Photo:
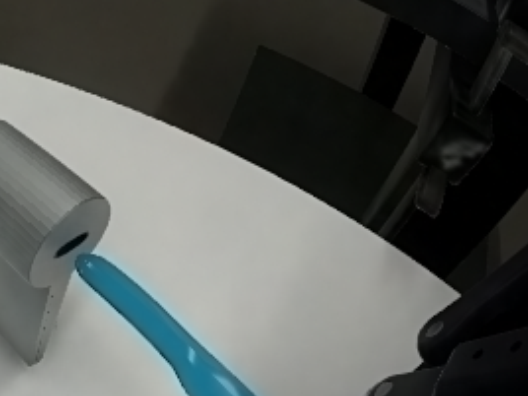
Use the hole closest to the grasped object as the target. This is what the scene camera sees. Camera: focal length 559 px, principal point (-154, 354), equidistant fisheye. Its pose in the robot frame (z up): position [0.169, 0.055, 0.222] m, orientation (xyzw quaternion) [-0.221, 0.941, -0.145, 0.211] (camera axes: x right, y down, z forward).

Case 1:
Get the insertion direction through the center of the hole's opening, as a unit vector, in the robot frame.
[0.89, -0.45, 0.00]
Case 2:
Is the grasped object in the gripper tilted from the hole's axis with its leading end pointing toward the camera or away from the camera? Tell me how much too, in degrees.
7° away
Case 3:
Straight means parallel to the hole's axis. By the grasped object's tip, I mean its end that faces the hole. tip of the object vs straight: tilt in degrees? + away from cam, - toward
+7°
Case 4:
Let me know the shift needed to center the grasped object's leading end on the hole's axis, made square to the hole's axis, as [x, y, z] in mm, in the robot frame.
[-0.1, -0.2, 1.8]
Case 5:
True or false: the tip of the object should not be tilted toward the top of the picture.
False
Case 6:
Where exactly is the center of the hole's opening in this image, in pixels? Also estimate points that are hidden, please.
(72, 244)
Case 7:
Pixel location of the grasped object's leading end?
(79, 256)
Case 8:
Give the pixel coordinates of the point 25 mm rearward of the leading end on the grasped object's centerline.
(136, 307)
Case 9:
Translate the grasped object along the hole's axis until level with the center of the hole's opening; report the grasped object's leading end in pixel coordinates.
(71, 248)
